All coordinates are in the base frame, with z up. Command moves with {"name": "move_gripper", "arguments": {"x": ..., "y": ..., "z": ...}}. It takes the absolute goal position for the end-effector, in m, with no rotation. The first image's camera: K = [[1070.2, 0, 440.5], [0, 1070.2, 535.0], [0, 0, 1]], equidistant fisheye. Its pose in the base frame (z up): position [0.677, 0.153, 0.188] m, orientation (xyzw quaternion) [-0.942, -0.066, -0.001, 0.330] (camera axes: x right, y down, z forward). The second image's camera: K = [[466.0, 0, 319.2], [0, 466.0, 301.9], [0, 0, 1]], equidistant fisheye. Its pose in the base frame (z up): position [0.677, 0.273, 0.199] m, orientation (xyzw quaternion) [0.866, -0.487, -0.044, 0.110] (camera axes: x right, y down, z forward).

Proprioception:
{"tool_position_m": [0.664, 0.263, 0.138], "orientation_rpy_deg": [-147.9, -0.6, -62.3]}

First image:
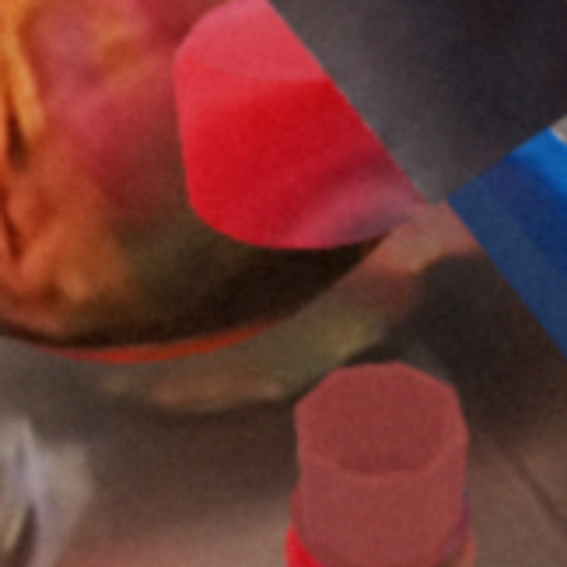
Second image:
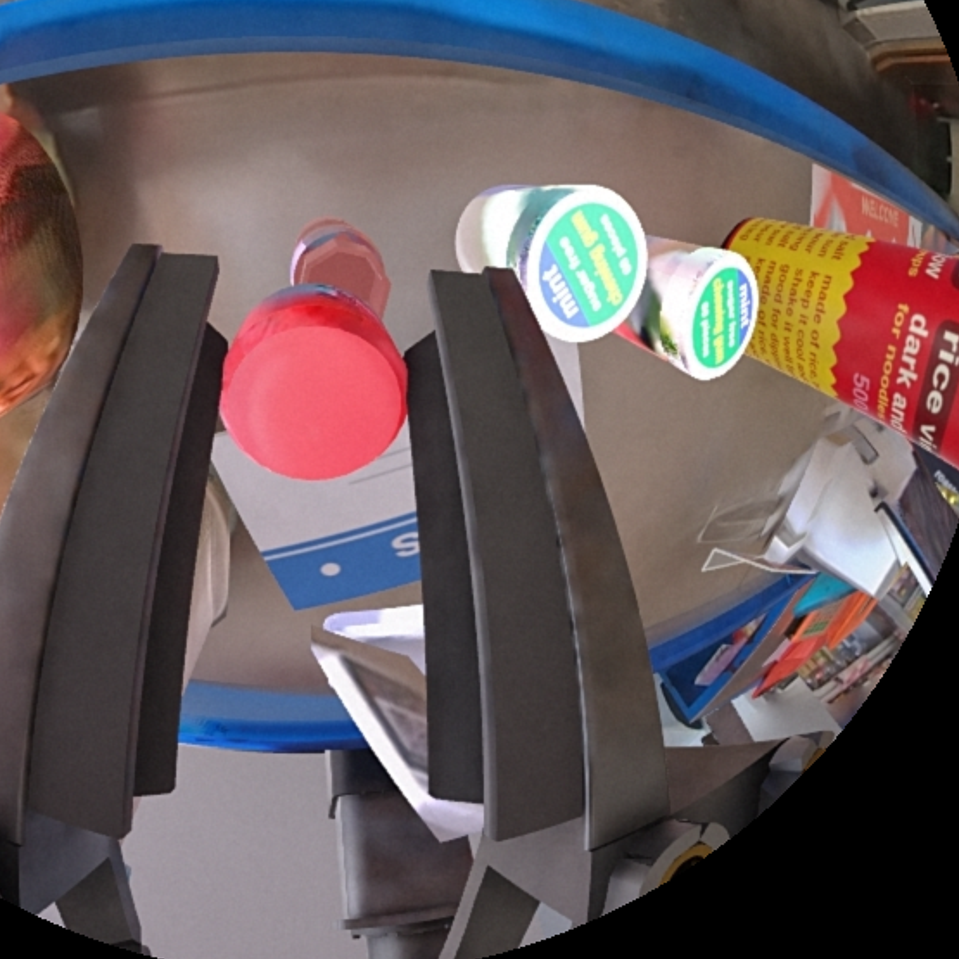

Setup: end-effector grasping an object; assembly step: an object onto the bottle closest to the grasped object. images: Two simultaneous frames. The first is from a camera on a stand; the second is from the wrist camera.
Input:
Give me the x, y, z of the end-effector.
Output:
[0.664, 0.263, 0.138]

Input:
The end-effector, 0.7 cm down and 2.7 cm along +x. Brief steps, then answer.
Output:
Now at [0.664, 0.263, 0.138]
Move by [0.027, 0.000, -0.007]
x: 0.664 + 0.027 = 0.691
y: 0.263 + 0.000 = 0.263
z: 0.138 - 0.007 = 0.131
Answer: {"name": "move_gripper", "arguments": {"x": 0.691, "y": 0.263, "z": 0.131}}

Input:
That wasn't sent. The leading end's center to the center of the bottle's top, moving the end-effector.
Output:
{"name": "move_gripper", "arguments": {"x": 0.673, "y": 0.258, "z": 0.104}}
